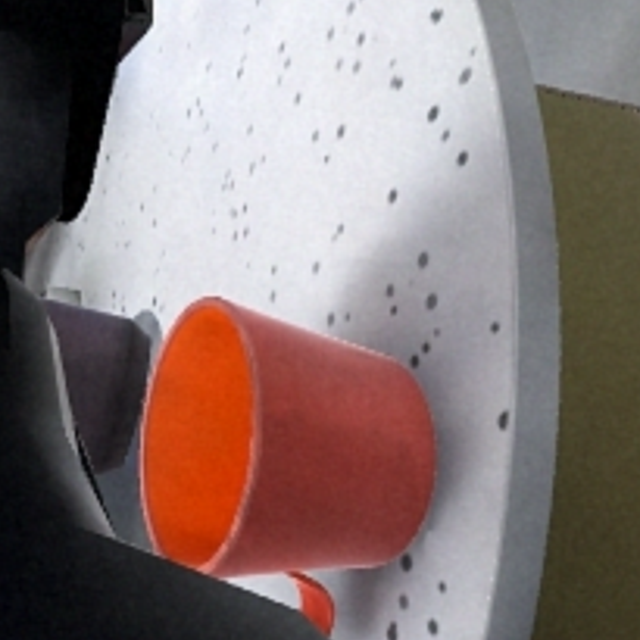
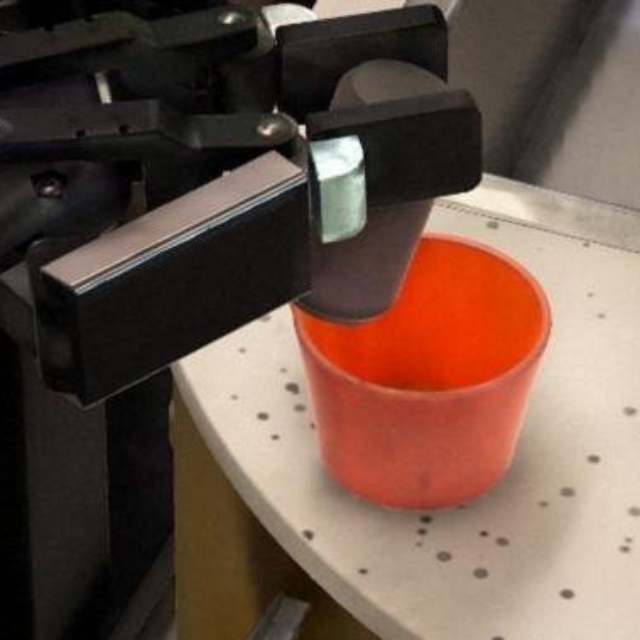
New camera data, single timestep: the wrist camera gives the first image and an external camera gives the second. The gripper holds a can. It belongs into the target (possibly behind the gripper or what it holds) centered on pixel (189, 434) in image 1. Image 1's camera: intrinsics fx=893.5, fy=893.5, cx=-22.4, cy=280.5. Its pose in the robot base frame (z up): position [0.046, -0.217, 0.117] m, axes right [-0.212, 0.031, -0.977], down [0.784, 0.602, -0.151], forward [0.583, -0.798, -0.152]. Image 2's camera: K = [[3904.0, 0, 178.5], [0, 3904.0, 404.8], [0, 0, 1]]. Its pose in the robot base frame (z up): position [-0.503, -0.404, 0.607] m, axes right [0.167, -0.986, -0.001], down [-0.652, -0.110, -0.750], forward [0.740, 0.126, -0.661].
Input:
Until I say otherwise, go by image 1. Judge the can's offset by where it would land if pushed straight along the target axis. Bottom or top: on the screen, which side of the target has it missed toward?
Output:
top

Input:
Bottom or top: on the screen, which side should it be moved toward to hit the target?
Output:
bottom

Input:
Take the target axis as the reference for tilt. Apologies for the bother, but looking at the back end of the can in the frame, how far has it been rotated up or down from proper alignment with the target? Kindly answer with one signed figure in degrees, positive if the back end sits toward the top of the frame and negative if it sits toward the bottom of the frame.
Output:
+6°

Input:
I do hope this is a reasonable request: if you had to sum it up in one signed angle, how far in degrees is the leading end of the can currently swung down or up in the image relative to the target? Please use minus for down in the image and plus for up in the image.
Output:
-6°
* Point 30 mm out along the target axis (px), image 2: (427, 207)
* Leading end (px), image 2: (331, 290)
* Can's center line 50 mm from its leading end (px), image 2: (400, 107)
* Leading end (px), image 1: (135, 402)
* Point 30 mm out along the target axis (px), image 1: (49, 415)
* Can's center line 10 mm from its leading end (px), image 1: (78, 388)
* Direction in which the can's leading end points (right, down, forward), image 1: [0.97, 0.23, -0.11]
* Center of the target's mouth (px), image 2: (422, 312)

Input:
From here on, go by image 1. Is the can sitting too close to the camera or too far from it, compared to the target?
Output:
Too close

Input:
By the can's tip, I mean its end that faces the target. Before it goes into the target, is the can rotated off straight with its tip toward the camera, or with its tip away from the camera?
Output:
It's rotated with its tip toward the camera.

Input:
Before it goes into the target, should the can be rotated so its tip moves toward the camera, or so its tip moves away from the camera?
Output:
It should be rotated so its tip moves away from the camera.
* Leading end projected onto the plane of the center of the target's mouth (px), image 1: (258, 418)
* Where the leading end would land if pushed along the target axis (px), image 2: (328, 370)
